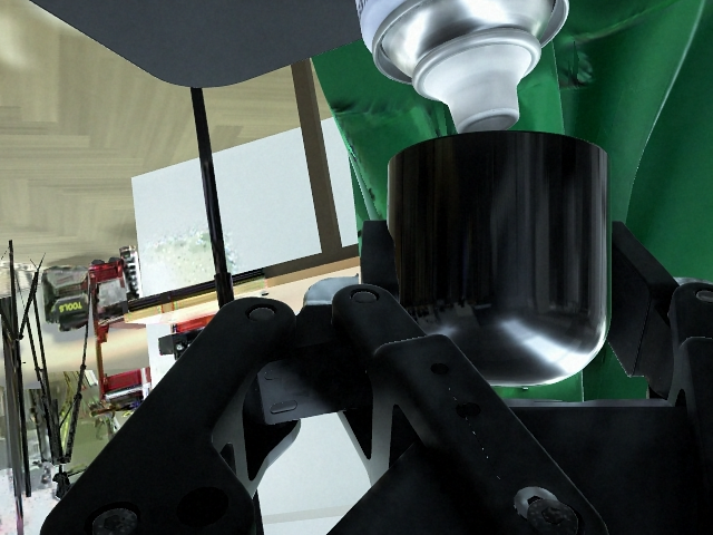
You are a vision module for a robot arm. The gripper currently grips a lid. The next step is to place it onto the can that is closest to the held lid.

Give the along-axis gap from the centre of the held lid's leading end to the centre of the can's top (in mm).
10.3 mm

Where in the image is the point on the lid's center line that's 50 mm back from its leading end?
(494, 373)

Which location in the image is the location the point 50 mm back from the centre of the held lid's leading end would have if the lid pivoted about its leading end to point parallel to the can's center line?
(540, 370)

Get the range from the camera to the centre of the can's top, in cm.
17.0 cm

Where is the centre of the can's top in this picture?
(488, 126)

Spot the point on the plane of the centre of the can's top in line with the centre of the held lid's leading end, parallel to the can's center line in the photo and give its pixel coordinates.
(487, 129)

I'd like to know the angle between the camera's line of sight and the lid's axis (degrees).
73 deg

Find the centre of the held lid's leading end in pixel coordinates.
(495, 168)

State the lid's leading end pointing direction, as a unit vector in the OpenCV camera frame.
[0.04, -0.99, 0.15]

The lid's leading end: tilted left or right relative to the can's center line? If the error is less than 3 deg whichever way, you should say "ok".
Right

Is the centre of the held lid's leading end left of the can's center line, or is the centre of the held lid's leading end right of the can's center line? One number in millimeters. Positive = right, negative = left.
-0.4

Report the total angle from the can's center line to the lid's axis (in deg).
12 deg

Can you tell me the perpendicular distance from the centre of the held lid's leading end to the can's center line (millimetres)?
1.6 mm
